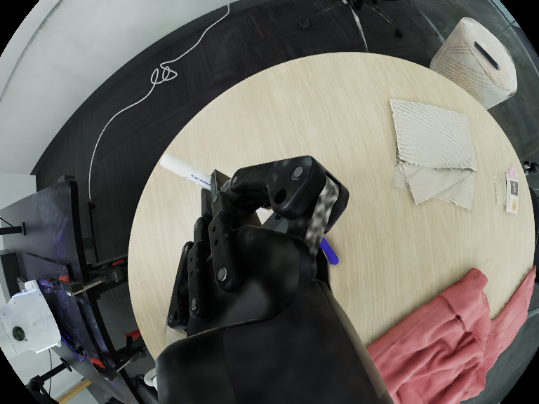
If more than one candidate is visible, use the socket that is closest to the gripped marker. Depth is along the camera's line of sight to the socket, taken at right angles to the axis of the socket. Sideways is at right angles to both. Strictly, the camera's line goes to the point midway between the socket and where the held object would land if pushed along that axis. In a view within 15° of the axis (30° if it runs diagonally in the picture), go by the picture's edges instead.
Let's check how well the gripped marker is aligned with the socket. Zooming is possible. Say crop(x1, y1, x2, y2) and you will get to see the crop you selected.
crop(240, 180, 340, 280)
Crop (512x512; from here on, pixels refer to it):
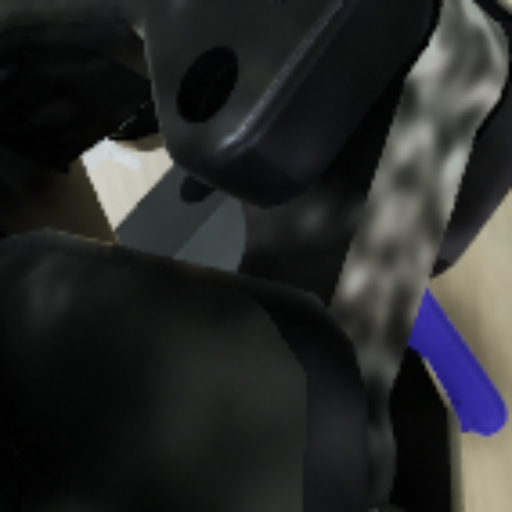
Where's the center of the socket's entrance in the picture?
[204, 178]
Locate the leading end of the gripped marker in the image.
[141, 165]
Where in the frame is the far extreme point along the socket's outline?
[192, 168]
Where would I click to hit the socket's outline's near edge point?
[216, 189]
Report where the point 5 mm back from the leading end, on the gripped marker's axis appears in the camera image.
[120, 154]
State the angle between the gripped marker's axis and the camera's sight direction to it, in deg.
54.0
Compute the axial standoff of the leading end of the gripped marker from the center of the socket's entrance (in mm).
20
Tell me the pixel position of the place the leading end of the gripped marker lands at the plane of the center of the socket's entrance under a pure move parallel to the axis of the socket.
[211, 231]
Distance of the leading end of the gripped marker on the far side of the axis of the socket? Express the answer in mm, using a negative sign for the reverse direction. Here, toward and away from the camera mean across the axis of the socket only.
-16
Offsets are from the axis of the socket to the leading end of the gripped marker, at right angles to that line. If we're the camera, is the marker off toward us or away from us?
toward us
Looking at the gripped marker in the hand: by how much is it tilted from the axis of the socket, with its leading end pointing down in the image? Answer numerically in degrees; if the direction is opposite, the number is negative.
-13.3
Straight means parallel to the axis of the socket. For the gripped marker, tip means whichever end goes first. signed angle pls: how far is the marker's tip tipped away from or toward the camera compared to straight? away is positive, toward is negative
+10.7°
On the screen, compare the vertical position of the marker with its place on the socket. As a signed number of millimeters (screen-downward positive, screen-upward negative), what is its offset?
+6 mm
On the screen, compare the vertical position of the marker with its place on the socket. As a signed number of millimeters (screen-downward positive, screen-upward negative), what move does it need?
-6 mm
